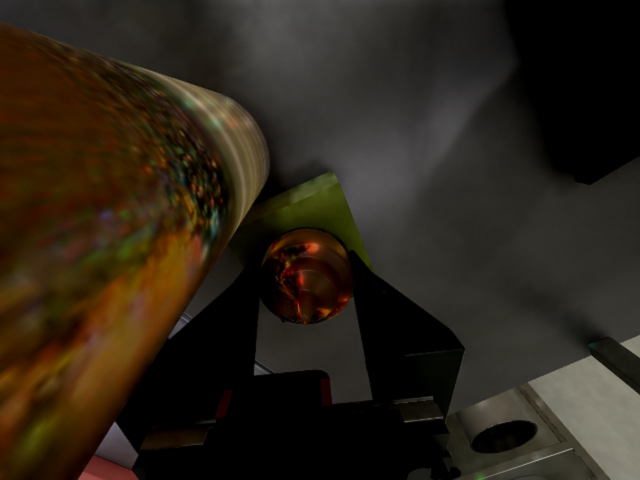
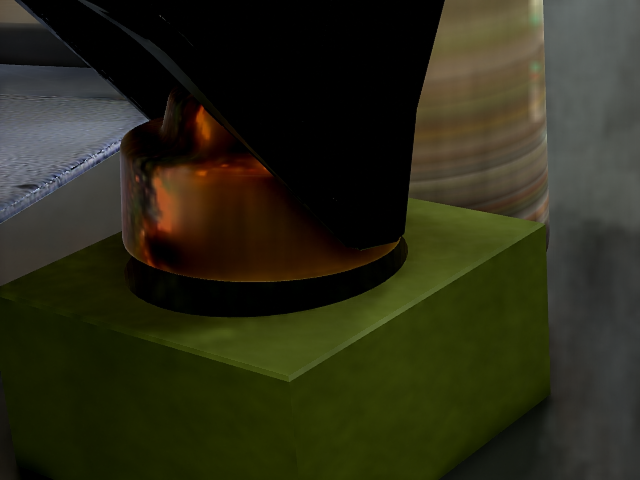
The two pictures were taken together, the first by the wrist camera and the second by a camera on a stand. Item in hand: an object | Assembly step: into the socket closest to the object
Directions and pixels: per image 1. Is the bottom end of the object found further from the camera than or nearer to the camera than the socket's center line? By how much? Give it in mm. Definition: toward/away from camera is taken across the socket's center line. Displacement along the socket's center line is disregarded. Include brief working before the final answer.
Image 1: leading end at x=306, y=269, socket at x=308, y=265
Image 2: leading end at x=262, y=235, socket at x=265, y=258
Let g be the gap along the axis, d the offset away from image 1's camera, and s the offset to the right in image 1
s ≈ -1.2 mm
In image 1 it looks 2.3 mm out along the axis: 0.55 g + 0.83 d + 0.01 s = 2.3
In image 2 it looks 4.7 mm out along the axis: 0.93 g - 0.15 d - 0.34 s = 4.7
Solving: g = 4.6 mm, d = -0.2 mm
=> nearer, 0.2 mm
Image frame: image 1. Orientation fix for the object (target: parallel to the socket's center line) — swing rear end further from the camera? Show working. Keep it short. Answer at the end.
Leading end at x=306, y=269
30 mm back along its center line: x=306, y=296
If it were straight, that would be at x=306, y=300
The difference has a component of 3.5 px nearer to the camera
At about 1.42 px/mm, that's 3.5 / 1.42 = 2.5 mm
Its rear end leans asin(2.5 / 30) = 5° that way, so its leading end points further from the camera
=> yes
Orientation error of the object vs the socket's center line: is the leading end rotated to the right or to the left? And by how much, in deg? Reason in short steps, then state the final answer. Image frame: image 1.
Leading end at x=306, y=269
30 mm back along its center line: x=306, y=296
If it were straight, that would be at x=306, y=300
The difference has a component of 0.6 px to the left
At about 1.83 px/mm, that's 0.6 / 1.83 = 0.3 mm
Its rear end leans asin(0.3 / 30) = 1° that way, so its leading end points to the right
=> right, 1°
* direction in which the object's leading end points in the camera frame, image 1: [-0.05, -0.38, 0.92]
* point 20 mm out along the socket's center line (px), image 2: x=256, y=166
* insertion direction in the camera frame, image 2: [0.08, 0.93, 0.36]
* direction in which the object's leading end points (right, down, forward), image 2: [0.01, 0.95, 0.32]
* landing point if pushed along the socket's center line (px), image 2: x=264, y=256
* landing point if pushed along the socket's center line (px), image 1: x=306, y=265
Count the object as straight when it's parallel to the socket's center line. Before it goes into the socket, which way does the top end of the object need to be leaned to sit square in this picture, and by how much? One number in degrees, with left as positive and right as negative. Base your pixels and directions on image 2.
4°
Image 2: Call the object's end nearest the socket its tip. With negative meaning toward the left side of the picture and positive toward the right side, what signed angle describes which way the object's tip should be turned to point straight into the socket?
+4°
